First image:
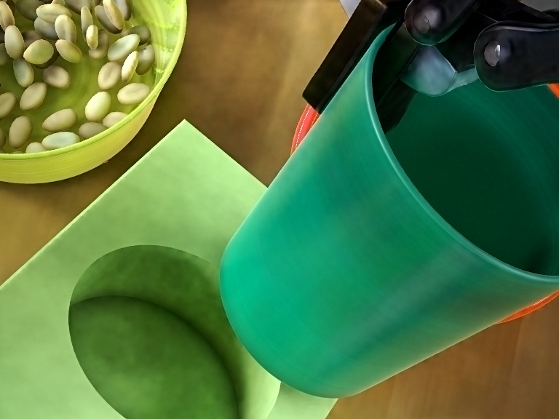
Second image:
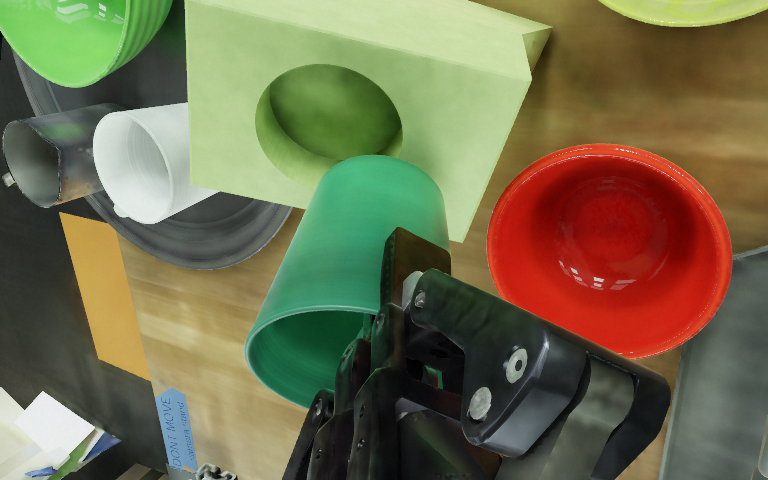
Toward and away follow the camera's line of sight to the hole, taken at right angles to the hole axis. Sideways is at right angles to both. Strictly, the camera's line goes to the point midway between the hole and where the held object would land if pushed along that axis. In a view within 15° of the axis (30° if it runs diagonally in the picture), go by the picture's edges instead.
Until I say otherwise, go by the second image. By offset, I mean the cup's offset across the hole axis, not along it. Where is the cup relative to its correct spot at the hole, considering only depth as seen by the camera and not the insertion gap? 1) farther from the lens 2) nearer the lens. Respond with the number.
1

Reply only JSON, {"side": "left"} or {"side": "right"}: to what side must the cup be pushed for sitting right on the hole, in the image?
{"side": "left"}

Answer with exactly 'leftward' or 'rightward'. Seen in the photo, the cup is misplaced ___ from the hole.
rightward

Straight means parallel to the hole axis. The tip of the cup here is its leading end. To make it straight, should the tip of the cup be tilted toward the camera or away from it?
The tip should be tilted 5° away from the camera.

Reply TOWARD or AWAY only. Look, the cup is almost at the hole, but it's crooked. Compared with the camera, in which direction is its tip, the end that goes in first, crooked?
TOWARD
